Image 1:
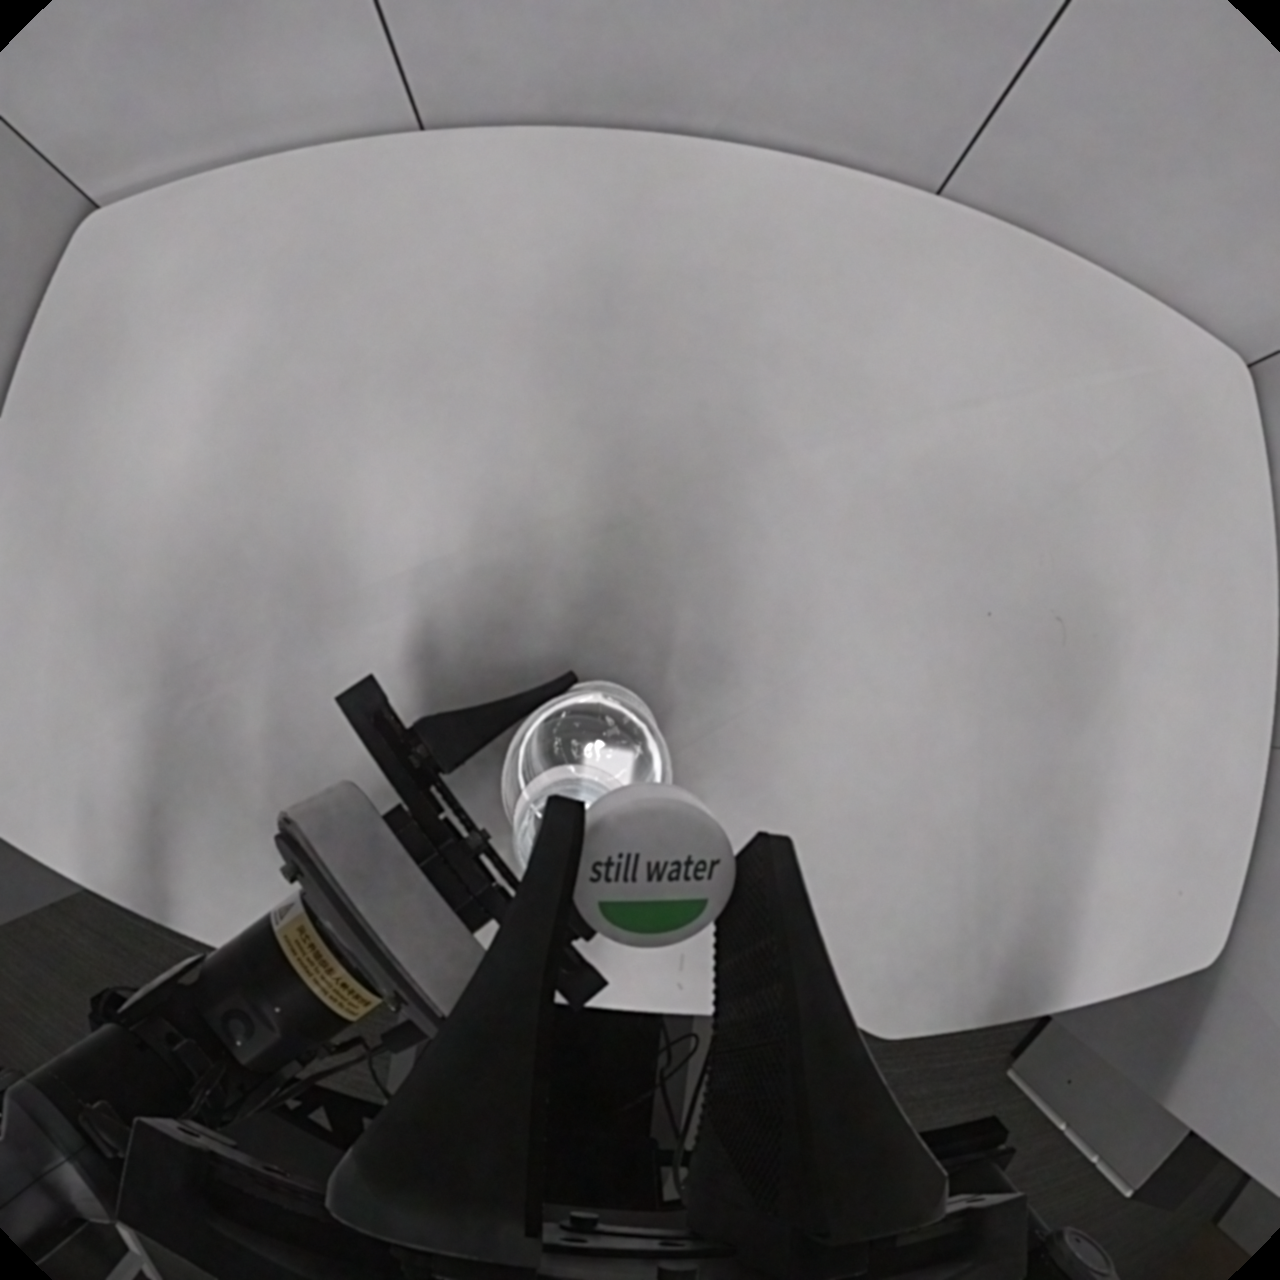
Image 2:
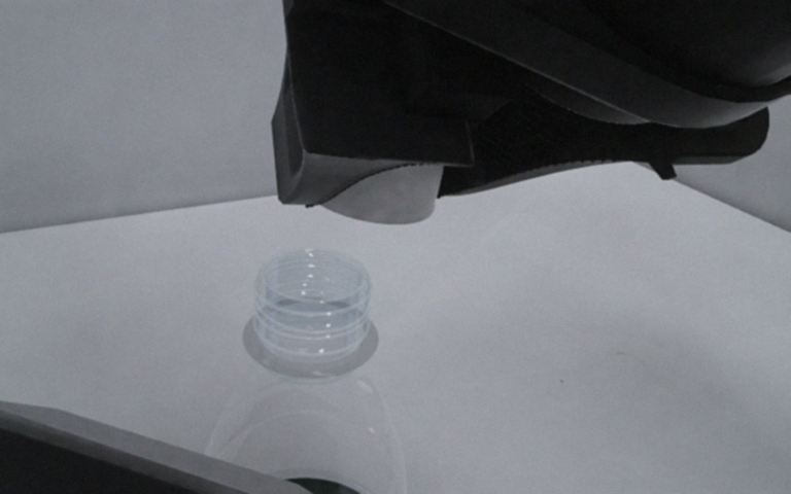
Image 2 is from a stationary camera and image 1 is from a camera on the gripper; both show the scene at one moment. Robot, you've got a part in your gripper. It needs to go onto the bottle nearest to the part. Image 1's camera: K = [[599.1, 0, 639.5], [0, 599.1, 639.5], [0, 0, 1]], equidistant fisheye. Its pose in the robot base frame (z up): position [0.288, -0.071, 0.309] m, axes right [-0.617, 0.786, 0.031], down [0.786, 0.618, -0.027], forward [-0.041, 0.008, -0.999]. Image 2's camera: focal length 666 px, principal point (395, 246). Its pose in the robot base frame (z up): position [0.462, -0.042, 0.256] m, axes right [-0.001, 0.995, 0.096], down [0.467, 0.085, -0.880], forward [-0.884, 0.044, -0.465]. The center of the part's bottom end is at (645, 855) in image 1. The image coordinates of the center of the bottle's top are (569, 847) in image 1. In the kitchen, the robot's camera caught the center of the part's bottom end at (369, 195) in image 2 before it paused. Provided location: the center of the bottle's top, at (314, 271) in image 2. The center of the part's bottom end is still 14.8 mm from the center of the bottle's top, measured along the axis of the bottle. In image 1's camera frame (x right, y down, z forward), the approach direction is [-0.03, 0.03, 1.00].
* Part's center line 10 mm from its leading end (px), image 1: (653, 874)
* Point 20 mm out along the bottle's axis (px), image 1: (561, 879)
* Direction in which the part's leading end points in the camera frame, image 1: [-0.13, -0.02, 0.99]
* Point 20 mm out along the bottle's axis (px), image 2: (318, 191)
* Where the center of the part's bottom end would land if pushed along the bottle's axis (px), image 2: (364, 249)
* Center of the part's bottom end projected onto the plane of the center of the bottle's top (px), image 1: (643, 834)
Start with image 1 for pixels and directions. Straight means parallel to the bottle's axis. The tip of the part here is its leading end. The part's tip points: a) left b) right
a
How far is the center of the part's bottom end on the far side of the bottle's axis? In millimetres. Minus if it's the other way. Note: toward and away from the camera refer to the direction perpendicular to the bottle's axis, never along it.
-4.5
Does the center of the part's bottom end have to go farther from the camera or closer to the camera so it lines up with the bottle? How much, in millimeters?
Farther, 4.5 mm
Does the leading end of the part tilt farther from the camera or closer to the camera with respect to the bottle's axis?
Closer
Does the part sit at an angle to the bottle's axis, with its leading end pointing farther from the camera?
No
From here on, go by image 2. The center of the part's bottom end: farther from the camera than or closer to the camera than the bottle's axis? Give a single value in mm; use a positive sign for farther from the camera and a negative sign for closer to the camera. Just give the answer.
+12.2
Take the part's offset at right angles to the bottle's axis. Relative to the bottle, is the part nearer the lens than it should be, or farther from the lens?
Farther
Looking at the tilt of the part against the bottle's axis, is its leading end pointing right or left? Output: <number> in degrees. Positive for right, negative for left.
-6
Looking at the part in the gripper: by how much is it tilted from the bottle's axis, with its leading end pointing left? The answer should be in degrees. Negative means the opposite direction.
+6
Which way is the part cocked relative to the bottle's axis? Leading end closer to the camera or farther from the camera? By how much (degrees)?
Closer, 1°
